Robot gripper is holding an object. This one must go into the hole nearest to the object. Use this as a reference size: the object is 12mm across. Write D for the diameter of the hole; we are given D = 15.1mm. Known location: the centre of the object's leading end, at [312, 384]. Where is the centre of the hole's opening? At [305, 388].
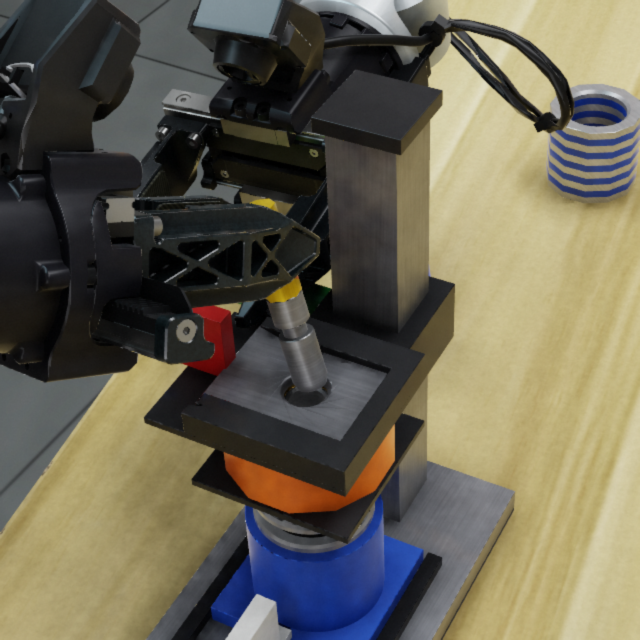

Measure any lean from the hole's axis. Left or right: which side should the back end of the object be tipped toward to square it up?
Right
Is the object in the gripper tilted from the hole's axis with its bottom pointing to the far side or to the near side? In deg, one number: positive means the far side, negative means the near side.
-15
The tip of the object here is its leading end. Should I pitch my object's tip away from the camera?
Yes.
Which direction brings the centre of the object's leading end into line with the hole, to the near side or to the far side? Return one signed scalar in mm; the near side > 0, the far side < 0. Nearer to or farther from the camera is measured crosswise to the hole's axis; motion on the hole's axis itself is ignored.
-0.5
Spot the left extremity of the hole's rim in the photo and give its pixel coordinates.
[280, 390]
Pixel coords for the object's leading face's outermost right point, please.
[328, 380]
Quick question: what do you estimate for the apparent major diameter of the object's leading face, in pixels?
33 px
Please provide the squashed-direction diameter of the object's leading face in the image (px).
16 px
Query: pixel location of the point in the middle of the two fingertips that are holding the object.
[301, 241]
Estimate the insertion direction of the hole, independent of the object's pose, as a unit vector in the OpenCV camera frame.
[0.04, 0.75, 0.66]
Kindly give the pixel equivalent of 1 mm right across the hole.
3.0
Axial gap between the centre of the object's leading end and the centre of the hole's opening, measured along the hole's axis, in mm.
2.3 mm
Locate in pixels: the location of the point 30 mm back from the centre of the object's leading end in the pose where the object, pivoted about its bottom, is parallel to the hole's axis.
[308, 316]
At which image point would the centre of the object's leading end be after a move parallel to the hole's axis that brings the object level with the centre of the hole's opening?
[312, 389]
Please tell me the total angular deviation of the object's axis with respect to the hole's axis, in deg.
19°
